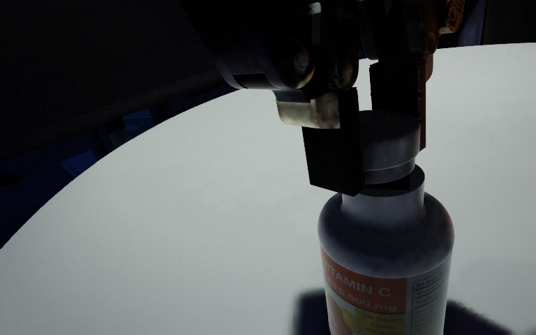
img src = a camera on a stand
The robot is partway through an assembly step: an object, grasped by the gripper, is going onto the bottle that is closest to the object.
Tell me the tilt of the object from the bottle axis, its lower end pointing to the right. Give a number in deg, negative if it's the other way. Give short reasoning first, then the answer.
Lower end at (367, 163)
10 mm back along its center line: (366, 140)
If it were straight, that would be at (366, 141)
The difference has a component of 0.0 px to the left
At about 2.59 px/mm, that's 0.0 / 2.59 = 0.0 mm
Its upper end leans asin(0.0 / 10) = 0° that way
Final answer: 0

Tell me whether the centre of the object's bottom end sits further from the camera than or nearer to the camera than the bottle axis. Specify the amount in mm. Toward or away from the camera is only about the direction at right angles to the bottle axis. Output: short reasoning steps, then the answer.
Lower end at (367, 163), bottle at (381, 174)
Gap along the axis ≈ 2.6 mm
Pushed straight on, it lands at (367, 168)
Its miss has a component of 6.1 px further from the camera
Scale that way ≈ 1.23 px/mm
Offset = 6.1 / 1.23 = 5.0 mm
Final answer: further, 5.0 mm

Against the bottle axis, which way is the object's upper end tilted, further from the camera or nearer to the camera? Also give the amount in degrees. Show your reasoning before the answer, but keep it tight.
If it were straight, the object would be seen about 61° from end-on
It's seen about 65° from end-on
Its upper end leans 65 - 61 = 4° further from the camera, so its lower end points nearer to the camera
Final answer: further, 4°
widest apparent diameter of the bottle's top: 83 px
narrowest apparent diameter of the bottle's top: 41 px
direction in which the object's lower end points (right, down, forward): [0.15, 0.90, 0.41]
